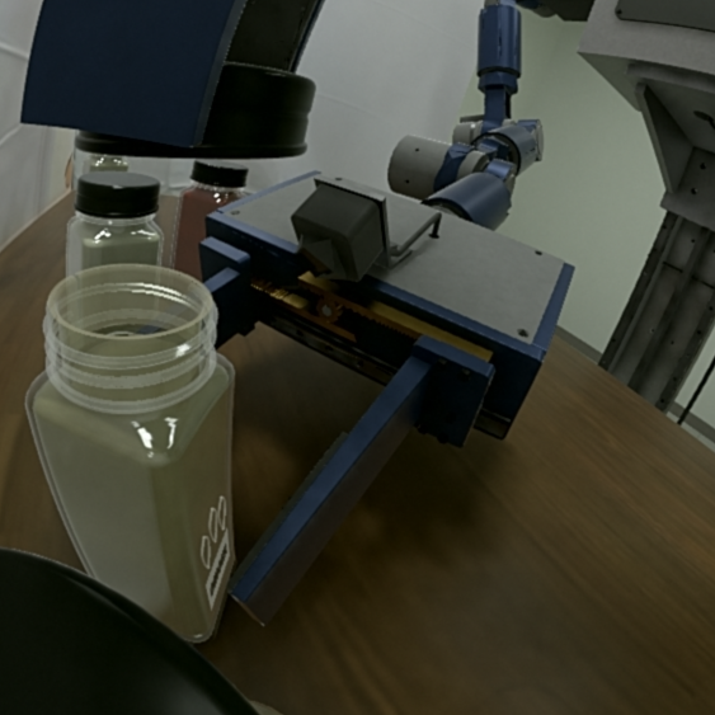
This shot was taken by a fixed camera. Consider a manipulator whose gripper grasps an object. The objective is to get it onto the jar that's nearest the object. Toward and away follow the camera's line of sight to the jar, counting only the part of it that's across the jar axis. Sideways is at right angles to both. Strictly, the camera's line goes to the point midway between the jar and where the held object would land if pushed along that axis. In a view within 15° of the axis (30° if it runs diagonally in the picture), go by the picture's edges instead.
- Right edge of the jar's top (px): (214,297)
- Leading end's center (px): (190,142)
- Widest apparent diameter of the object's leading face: 233 px
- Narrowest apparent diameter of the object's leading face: 28 px
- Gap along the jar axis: 30.1 mm
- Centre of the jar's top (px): (130,294)

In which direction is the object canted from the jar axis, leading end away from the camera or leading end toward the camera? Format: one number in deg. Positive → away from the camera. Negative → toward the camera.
1

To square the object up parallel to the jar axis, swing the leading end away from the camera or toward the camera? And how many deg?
1 degree toward

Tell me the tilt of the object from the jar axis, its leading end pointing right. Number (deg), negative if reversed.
6
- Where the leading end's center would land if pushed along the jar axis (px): (167,305)
